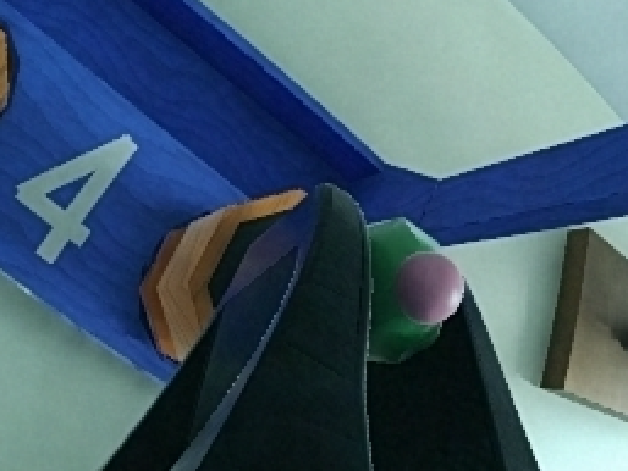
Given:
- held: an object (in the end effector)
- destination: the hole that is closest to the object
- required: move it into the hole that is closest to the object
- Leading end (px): [218, 297]
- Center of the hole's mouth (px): [224, 298]
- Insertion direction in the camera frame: [-0.47, 0.16, 0.87]
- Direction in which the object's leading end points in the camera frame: [-0.47, 0.16, 0.87]
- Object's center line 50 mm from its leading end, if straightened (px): [314, 293]
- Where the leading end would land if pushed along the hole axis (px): [214, 297]

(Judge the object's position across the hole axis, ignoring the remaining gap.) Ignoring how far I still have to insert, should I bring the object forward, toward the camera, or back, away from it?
I should bring it back.

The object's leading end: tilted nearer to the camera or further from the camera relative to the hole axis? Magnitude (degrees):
Further, 0.3 degrees
